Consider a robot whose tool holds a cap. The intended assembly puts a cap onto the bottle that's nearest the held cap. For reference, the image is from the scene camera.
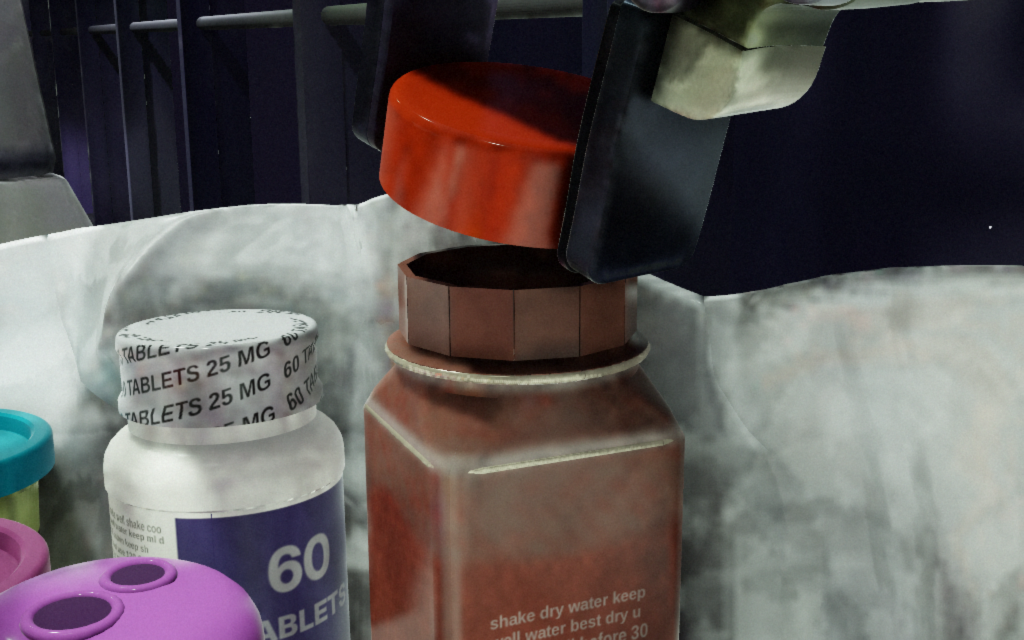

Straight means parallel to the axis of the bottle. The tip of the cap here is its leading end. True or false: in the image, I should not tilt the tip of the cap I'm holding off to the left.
True

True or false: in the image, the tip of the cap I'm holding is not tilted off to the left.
False

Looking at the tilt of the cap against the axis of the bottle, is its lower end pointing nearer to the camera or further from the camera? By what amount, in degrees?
Further, 15°
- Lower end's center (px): [519, 190]
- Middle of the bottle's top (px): [517, 262]
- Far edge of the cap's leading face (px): [523, 144]
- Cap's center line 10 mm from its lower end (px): [528, 130]
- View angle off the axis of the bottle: 79°
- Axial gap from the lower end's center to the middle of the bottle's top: 11.4 mm
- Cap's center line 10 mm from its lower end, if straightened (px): [518, 126]
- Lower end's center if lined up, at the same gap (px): [517, 191]
